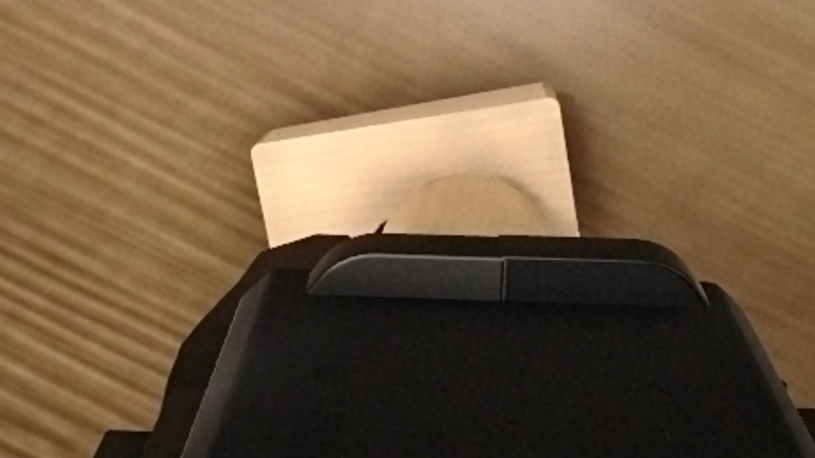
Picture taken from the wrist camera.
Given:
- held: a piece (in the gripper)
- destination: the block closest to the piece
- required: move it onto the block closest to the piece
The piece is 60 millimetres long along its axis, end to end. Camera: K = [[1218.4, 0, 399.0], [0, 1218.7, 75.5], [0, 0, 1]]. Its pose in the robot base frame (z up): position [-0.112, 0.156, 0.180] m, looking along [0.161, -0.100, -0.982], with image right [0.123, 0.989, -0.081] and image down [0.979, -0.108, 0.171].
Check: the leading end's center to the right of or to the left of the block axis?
right

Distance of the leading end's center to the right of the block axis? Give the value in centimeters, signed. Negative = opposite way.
0.52

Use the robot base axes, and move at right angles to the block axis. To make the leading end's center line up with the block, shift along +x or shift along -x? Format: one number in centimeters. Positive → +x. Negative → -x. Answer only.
0.22

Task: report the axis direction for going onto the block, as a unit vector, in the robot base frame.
[0.00, 0.00, -1.00]

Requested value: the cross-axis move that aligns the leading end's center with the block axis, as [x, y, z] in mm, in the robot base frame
[2.2, -5.9, 0.0]

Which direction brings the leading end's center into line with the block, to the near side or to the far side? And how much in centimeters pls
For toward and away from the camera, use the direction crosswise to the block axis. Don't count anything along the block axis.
0.36 cm to the far side

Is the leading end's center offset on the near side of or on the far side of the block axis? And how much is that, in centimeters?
0.36 cm to the near side

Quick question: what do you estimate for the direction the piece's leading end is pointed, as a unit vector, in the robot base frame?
[-0.02, -0.03, -1.00]

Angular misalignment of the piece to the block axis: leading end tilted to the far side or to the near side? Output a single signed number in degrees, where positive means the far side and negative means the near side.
-0.5
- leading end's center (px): (465, 256)
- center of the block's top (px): (427, 264)
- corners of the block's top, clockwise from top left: (247, 144), (558, 94), (605, 383), (305, 423)
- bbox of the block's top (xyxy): [247, 94, 605, 423]
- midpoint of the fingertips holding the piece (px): (467, 345)
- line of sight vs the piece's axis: 19.0°
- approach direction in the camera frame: [0.08, -0.17, 0.98]
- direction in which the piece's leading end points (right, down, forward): [0.04, -0.18, 0.98]
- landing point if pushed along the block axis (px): (466, 246)
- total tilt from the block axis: 2.2°
